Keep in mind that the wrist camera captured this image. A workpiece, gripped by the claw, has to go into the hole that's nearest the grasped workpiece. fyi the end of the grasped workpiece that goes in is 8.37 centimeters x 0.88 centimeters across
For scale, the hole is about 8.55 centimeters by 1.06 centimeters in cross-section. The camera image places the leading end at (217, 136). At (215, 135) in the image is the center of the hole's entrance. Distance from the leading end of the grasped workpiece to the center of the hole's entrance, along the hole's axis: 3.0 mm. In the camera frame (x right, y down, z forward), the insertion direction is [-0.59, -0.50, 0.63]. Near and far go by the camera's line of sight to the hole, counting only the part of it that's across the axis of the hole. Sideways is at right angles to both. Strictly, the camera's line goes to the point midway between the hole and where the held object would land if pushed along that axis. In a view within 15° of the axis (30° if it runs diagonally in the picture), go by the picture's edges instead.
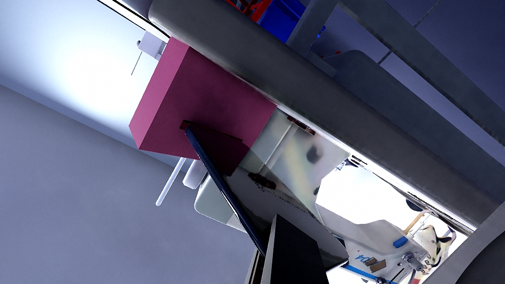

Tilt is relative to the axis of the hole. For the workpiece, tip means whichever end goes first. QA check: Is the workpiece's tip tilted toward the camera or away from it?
The tip is tilted 4° away from the camera.

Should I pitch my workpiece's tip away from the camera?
No.
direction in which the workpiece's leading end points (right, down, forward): [-0.53, -0.50, 0.69]
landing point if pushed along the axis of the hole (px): (215, 134)
